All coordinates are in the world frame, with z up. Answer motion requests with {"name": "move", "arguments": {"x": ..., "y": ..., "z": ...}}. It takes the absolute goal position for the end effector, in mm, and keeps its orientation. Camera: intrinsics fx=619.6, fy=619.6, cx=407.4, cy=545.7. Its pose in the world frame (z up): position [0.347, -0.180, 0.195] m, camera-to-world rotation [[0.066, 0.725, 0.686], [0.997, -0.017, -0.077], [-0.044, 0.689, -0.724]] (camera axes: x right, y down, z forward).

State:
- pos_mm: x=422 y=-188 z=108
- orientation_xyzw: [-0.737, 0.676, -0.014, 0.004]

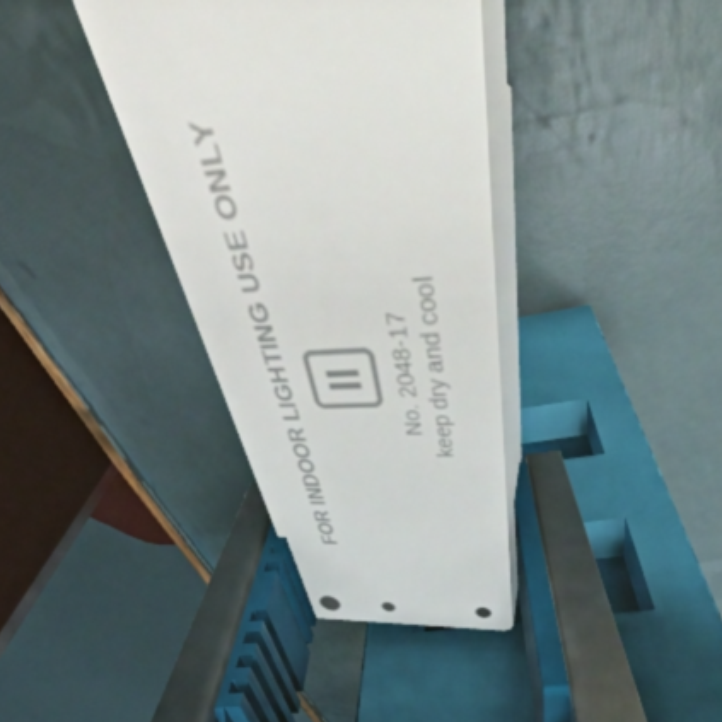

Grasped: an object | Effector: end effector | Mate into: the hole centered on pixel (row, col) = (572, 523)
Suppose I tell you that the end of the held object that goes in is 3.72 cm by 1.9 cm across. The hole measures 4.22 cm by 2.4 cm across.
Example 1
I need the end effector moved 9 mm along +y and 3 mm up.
{"name": "move", "arguments": {"x": 422, "y": -179, "z": 111}}
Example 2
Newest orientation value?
[-0.737, 0.676, -0.014, 0.004]
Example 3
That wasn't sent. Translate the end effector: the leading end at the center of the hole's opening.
{"name": "move", "arguments": {"x": 423, "y": -168, "z": 104}}
